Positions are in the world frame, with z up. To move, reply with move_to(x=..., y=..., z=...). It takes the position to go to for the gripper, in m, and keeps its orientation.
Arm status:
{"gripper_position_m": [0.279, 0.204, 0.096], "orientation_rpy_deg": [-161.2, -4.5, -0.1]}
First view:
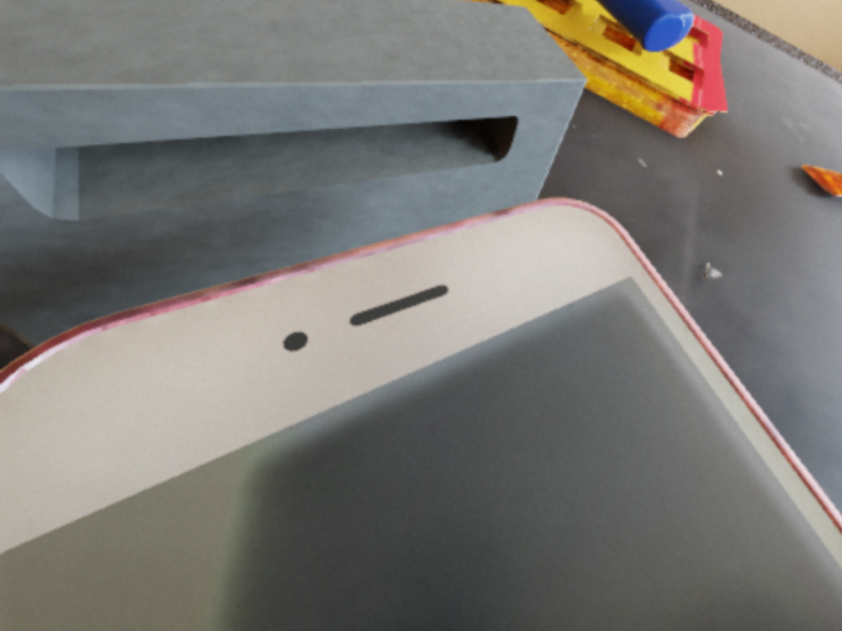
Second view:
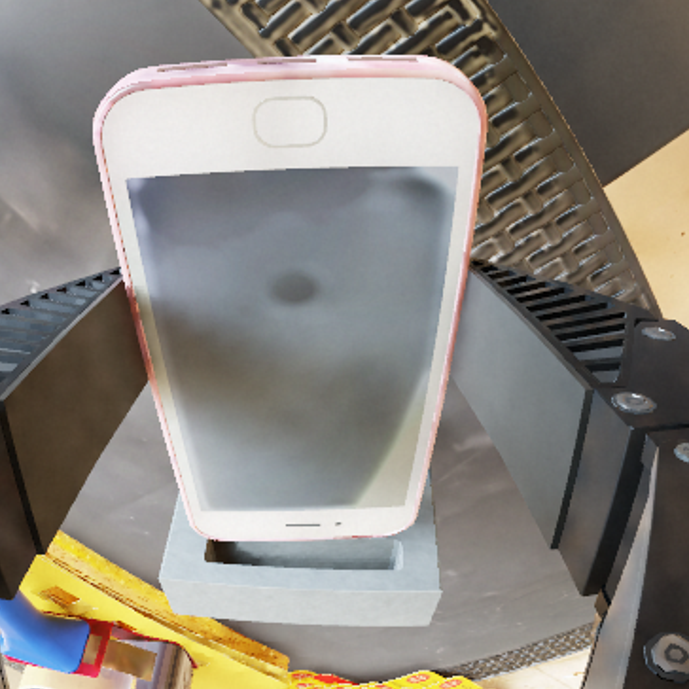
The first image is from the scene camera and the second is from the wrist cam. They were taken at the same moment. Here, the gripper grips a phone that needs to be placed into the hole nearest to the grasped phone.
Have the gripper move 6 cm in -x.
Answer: move_to(x=0.219, y=0.204, z=0.096)
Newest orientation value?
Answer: [-161.2, -4.5, -0.1]
